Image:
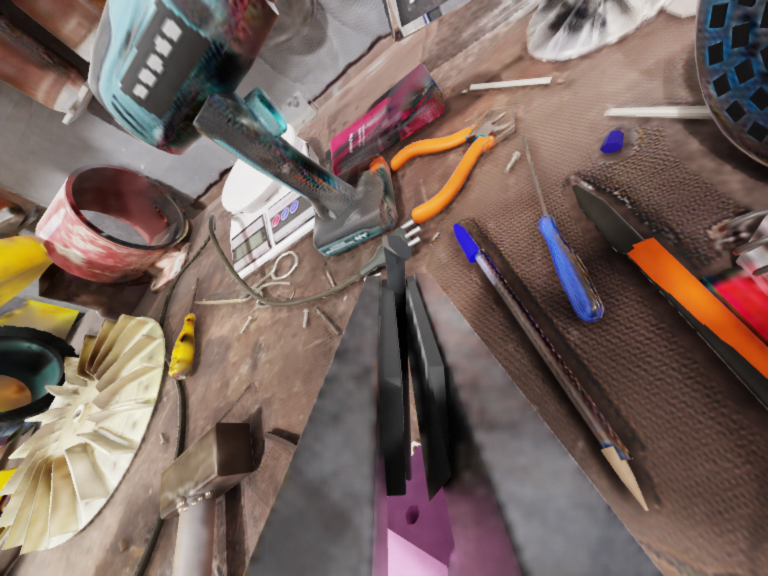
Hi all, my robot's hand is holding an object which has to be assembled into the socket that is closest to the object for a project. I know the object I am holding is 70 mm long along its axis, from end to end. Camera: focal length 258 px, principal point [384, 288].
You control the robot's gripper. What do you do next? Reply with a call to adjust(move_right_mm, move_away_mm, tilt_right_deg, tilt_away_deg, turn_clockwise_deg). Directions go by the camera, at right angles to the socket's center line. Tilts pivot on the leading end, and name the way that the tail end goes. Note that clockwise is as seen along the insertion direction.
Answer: adjust(0.1, -1.6, 1, 2, 0)
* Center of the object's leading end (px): [410, 479]
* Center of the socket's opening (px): [412, 514]
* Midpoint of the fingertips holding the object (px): [399, 314]
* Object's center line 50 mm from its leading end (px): [397, 316]
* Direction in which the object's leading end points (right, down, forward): [0.08, 0.97, 0.23]
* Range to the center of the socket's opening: 10.0 cm
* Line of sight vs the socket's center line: 37.2°
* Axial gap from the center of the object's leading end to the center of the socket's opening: 10 mm
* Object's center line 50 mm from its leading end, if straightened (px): [400, 313]
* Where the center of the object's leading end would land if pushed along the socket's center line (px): [411, 508]
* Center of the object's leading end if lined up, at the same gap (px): [410, 484]
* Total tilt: 2.0°
